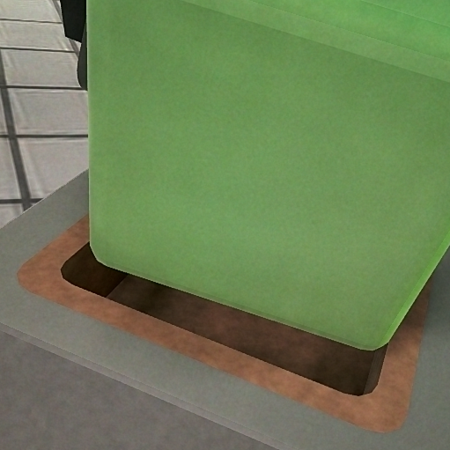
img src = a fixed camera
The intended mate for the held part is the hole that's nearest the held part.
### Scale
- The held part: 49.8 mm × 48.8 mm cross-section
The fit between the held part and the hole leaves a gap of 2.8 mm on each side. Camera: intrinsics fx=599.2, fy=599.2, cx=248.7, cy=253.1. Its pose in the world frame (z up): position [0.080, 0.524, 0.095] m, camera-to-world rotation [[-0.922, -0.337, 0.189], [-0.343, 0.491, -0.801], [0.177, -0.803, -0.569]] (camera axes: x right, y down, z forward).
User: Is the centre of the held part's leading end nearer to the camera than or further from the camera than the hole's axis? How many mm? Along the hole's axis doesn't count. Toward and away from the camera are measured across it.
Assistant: 0.1 mm further
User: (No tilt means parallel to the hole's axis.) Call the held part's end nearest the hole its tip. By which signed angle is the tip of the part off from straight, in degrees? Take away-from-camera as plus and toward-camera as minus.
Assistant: +12°
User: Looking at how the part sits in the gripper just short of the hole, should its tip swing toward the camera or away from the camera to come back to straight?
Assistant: Its tip should swing 12° toward the camera.
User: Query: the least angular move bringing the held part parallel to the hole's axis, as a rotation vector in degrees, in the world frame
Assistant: [11, 5, 0]
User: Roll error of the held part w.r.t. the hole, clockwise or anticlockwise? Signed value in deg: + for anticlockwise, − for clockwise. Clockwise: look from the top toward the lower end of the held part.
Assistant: +8
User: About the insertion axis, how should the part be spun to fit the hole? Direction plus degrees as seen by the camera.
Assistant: CW 8°
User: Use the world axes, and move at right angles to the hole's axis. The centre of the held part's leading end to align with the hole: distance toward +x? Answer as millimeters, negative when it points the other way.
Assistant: -0.3
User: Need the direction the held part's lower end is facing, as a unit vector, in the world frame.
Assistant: [0.08, -0.19, -0.98]
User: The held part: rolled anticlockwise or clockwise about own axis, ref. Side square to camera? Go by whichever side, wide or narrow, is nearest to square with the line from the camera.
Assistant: Clockwise
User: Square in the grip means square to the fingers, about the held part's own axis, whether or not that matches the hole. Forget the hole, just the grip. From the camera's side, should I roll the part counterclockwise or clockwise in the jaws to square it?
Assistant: clockwise
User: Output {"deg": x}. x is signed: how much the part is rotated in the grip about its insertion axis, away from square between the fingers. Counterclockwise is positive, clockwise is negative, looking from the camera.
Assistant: {"deg": 8}
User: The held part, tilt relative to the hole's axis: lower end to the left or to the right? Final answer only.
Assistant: Left
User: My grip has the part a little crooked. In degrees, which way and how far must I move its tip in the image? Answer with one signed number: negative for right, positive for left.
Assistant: -2°
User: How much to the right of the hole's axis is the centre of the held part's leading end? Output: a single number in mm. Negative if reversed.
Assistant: -0.2
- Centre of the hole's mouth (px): (259, 251)
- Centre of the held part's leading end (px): (265, 217)
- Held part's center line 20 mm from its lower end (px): (291, 129)
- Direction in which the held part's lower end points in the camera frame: [-0.18, 0.66, 0.72]
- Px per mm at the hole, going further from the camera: 2.9
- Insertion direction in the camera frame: [-0.18, 0.80, 0.57]
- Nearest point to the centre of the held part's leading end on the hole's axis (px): (266, 218)
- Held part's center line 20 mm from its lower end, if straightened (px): (288, 116)
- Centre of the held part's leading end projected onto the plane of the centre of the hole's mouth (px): (258, 250)
